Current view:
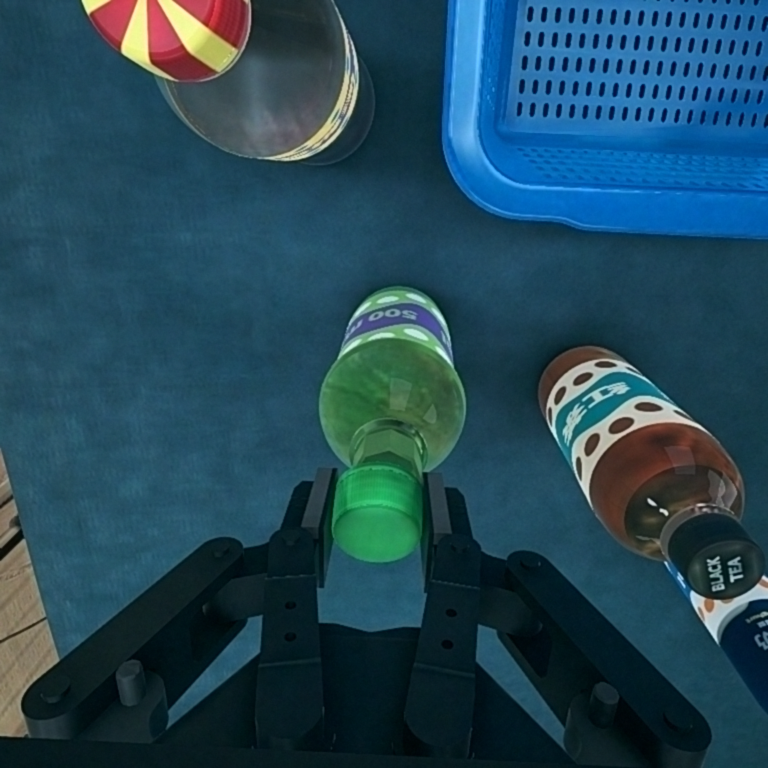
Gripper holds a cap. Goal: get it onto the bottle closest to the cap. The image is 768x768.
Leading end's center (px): [379, 493]
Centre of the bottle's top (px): [386, 478]
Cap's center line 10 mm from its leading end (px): [377, 515]
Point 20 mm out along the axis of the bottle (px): [383, 510]
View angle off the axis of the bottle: 30 degrees
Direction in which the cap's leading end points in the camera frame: [0.04, -0.57, 0.82]
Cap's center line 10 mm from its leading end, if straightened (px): [377, 509]
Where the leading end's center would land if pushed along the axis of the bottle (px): [379, 487]
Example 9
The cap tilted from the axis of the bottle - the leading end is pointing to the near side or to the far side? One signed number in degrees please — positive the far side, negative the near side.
-14
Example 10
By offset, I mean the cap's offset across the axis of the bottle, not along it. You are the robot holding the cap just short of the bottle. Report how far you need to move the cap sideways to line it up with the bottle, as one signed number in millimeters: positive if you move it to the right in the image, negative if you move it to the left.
+2 mm
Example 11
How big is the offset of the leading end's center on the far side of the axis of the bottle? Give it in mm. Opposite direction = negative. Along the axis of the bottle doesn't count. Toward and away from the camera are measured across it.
4
